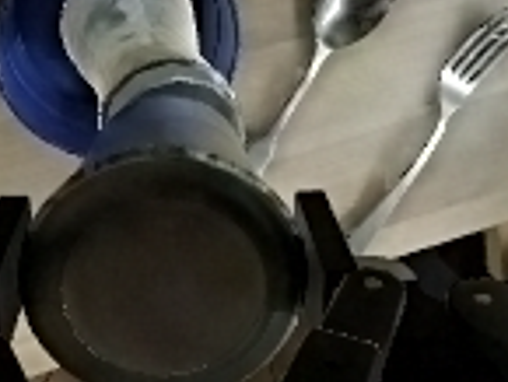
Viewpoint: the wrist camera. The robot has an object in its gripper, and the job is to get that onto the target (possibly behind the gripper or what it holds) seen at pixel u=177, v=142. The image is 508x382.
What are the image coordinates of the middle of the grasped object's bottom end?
(167, 170)
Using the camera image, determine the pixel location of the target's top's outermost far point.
(199, 199)
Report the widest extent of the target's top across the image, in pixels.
140
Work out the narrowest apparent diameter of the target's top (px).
123
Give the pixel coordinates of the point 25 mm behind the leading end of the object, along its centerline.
(166, 208)
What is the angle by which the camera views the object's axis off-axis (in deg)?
24
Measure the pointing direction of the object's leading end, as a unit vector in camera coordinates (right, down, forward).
[-0.05, -0.30, 0.95]
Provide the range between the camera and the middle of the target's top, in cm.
22.2 cm
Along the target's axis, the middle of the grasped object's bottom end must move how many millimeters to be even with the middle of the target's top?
7.6 mm
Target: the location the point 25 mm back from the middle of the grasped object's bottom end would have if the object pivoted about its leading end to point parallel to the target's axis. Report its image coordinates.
(182, 211)
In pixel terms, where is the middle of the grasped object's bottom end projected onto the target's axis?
(182, 152)
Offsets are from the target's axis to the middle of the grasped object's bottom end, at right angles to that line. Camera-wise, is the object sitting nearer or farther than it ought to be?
farther
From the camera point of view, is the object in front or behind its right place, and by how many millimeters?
Behind, 3.8 mm
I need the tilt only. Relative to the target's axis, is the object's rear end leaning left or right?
left
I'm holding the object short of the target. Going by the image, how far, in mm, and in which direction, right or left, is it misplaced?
6.0 mm, left
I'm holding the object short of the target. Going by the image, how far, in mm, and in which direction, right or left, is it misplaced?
6.0 mm, left
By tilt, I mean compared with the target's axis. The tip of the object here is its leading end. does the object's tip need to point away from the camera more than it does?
no
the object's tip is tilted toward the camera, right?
no
